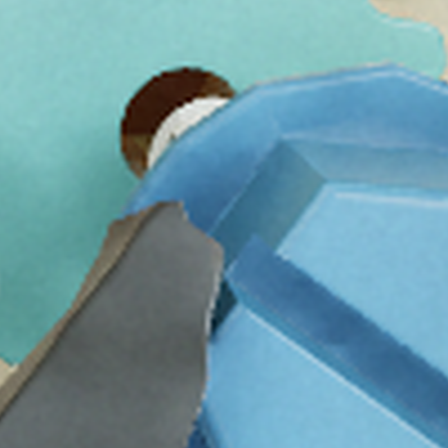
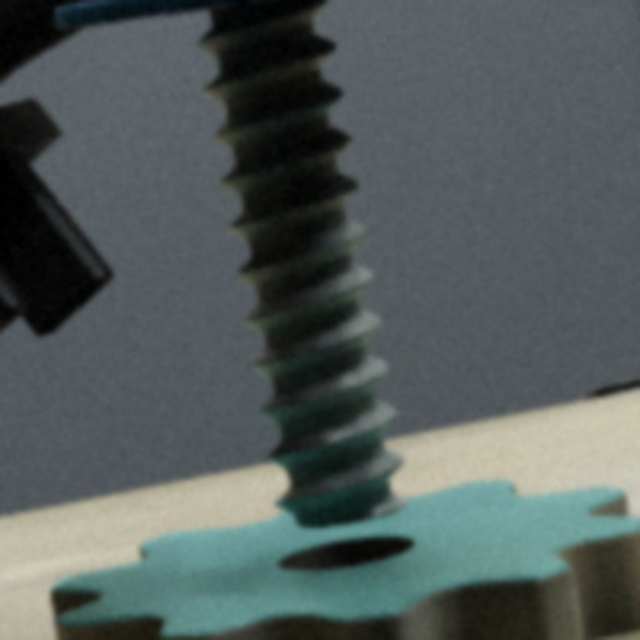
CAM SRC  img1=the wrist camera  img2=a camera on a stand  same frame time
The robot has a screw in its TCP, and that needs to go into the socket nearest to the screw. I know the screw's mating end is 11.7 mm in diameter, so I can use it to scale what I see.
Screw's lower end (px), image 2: (348, 518)

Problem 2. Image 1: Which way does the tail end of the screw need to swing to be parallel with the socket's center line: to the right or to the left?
Right

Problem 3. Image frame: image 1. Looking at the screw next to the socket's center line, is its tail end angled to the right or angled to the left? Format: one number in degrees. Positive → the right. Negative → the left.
-3
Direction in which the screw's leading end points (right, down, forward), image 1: [-0.20, -0.07, 0.98]
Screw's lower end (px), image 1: (206, 152)
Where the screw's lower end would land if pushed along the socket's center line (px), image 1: (197, 142)

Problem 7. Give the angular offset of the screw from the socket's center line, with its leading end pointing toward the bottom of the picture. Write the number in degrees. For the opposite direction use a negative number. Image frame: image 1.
4

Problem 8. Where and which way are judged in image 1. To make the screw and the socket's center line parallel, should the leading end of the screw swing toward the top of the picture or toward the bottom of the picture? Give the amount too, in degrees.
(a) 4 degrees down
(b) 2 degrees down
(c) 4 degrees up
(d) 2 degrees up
c
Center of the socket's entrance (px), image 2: (345, 552)
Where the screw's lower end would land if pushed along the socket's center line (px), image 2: (354, 555)

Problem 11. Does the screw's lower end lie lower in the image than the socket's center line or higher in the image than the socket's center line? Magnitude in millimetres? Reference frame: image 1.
1.1 mm lower
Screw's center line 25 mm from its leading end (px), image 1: (273, 227)
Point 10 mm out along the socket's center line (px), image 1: (211, 163)
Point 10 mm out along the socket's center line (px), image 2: (328, 441)
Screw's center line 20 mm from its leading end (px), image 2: (310, 291)
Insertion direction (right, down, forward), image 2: [0.16, 0.97, 0.17]
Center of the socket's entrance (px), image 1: (183, 131)
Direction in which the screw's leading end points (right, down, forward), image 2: [0.17, 0.98, 0.09]

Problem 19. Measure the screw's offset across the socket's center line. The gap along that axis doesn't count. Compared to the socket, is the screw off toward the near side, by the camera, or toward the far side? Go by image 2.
Toward the near side, 1.6 mm.

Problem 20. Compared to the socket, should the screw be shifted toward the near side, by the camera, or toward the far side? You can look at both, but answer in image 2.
Toward the far side, 1.6 mm.
